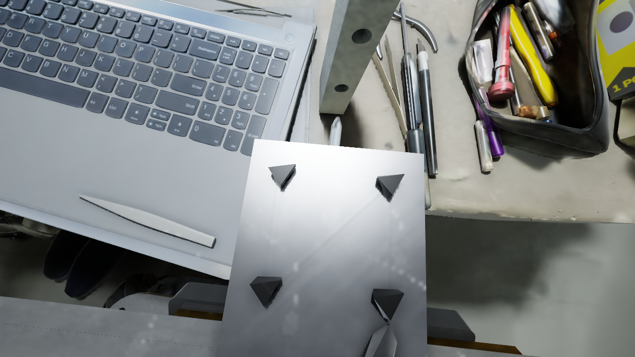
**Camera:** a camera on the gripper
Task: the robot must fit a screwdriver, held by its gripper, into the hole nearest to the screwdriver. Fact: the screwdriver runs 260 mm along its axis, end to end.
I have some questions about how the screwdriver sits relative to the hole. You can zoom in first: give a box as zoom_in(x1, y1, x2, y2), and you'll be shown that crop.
zoom_in(300, 50, 400, 150)
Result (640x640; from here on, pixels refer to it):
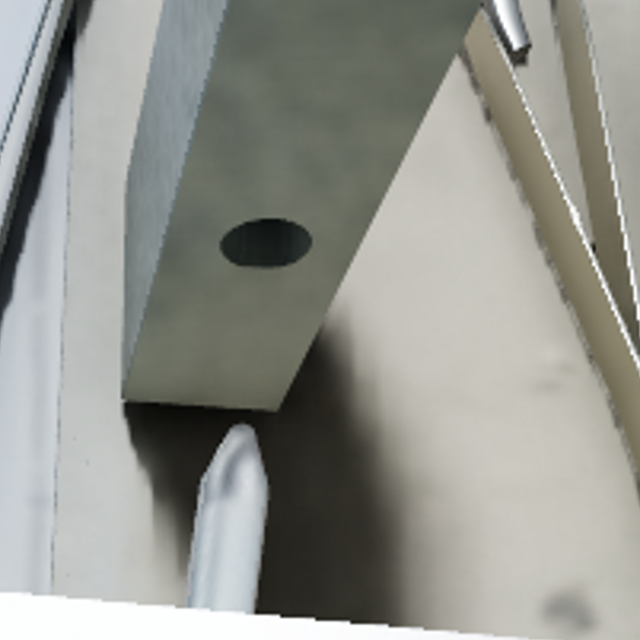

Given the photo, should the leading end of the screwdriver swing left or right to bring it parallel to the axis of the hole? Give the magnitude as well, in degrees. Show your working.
Leading end at (242, 425)
20 mm back along its center line: (223, 569)
If it were straight, that would be at (241, 589)
The difference has a component of 17.2 px left
At about 8.95 px/mm, that's 17.2 / 8.95 = 1.9 mm
Its rear end leans asin(1.9 / 20) = 5° that way, so its leading end points right
=> left, 5 degrees

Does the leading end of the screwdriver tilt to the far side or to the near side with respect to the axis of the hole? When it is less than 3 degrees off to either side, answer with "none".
far side

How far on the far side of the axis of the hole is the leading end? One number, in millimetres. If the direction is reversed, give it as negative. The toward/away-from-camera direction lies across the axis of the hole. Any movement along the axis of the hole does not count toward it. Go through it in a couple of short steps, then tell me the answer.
Leading end at (242, 425), hole at (266, 244)
Gap along the axis ≈ 23.0 mm
Pushed straight in, it lands at (243, 243)
Its miss has a component of 1.6 px to the near side
Scale that way ≈ 4.6 px/mm
Offset = 1.6 / 4.6 = 0.3 mm
=> -0.3

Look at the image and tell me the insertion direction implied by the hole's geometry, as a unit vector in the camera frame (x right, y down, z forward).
[0.02, -0.98, 0.17]

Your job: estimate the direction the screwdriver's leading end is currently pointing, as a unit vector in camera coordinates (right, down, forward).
[0.14, -0.90, 0.40]

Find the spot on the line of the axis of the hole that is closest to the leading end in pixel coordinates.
(265, 426)

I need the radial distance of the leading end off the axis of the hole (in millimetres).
2.6 mm
